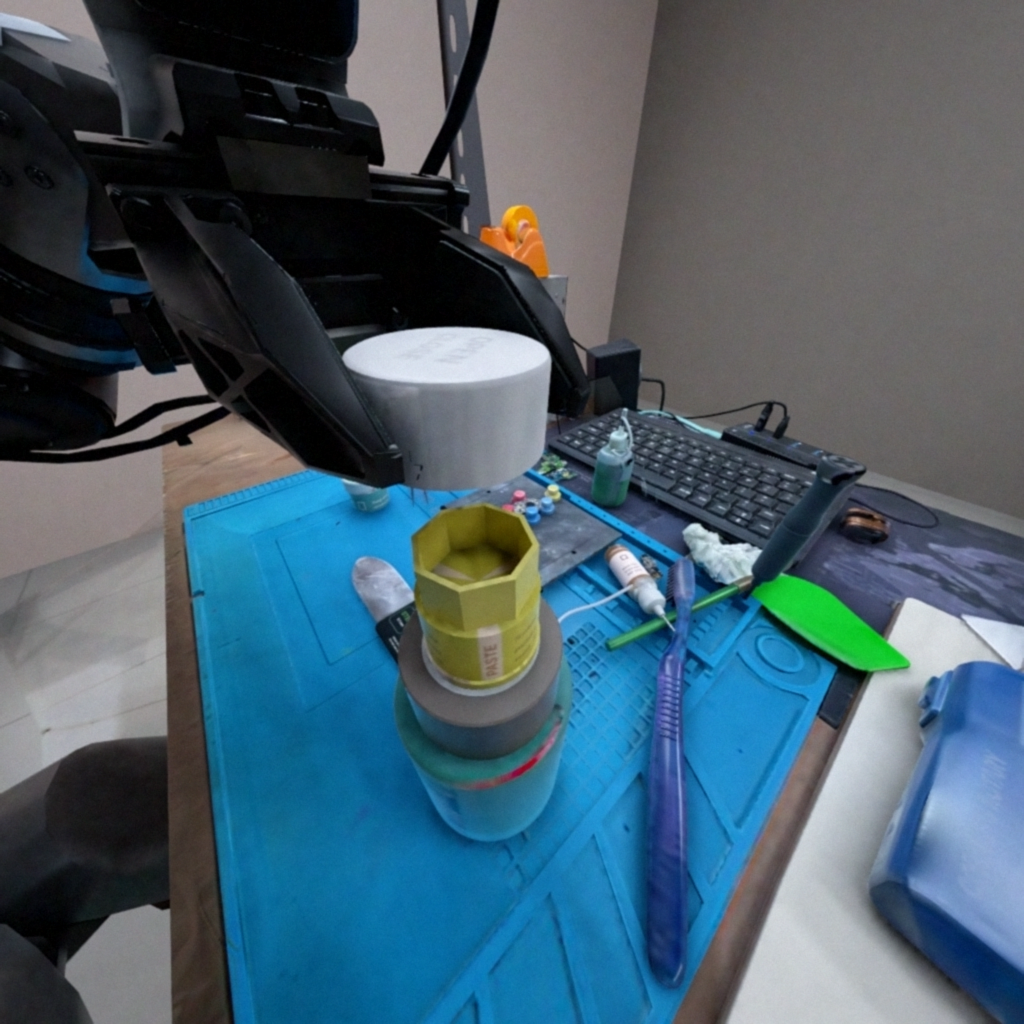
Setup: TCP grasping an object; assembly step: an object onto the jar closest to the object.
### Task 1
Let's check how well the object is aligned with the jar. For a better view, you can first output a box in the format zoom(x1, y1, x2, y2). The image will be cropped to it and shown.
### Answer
zoom(290, 300, 680, 690)
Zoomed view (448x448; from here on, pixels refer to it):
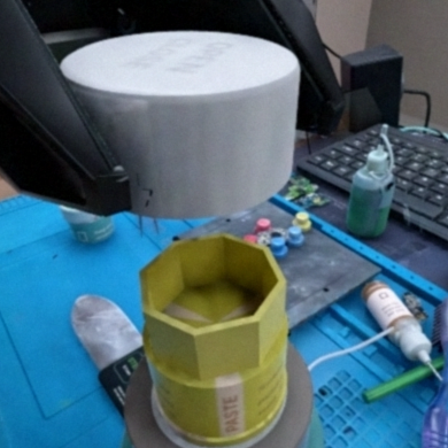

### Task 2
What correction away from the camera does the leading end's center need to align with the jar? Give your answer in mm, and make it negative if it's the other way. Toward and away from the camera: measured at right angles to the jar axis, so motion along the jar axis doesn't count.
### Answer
-3.5

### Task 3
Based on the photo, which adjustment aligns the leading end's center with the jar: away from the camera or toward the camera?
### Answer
Toward

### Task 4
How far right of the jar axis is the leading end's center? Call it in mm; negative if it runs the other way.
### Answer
-1.3

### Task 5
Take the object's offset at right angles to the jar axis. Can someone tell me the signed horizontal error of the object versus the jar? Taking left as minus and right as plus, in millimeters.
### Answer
-1.3 mm

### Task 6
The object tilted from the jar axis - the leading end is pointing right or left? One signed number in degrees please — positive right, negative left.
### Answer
-0.9

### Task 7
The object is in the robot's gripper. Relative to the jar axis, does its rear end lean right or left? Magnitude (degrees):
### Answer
0.9° right

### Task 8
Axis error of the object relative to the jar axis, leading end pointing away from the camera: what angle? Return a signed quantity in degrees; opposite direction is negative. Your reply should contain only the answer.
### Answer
1.9

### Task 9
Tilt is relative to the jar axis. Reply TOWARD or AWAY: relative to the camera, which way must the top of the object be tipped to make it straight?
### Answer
AWAY

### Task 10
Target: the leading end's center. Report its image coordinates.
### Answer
[192, 162]

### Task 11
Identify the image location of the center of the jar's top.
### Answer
[211, 276]

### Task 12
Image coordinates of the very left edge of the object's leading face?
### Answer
[89, 168]

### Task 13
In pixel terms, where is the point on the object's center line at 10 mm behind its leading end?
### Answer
[187, 105]

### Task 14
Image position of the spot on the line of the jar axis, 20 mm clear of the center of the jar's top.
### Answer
[203, 190]

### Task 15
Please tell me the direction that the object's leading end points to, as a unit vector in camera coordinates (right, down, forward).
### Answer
[-0.02, 0.78, 0.63]

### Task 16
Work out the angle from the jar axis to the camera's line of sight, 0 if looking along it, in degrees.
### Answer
48.4

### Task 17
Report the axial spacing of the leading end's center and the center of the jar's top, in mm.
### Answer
23.7

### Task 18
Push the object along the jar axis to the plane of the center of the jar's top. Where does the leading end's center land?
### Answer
[204, 265]

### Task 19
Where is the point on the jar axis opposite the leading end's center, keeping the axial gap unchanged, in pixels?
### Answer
[201, 170]
